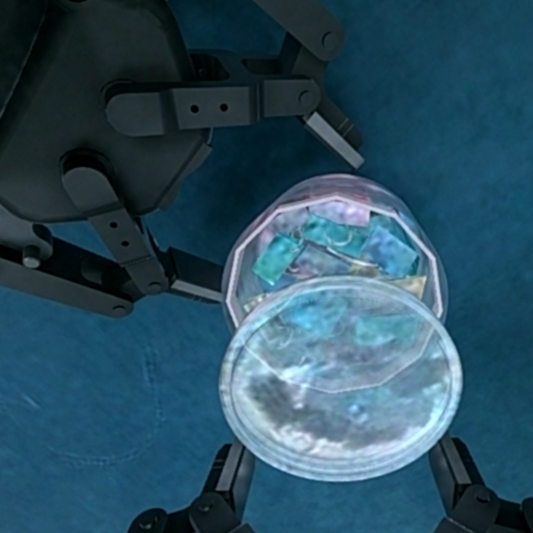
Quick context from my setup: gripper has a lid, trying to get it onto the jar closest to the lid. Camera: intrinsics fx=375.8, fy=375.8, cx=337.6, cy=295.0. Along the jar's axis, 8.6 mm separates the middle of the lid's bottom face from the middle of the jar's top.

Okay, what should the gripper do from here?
Swing the lid's tail end 4 deg left, pivoting on its leading end. Shift the lid 5.6 mm left and 31.6 mm towards the camera. Then slide it straight on.
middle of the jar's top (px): [334, 305]
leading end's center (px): [340, 378]
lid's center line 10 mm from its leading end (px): [341, 393]
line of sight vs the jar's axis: 26 deg
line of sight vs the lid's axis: 37 deg
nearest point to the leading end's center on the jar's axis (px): [332, 314]
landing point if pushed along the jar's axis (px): [341, 367]
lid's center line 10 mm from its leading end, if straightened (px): [339, 393]
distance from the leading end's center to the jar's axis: 32.1 mm
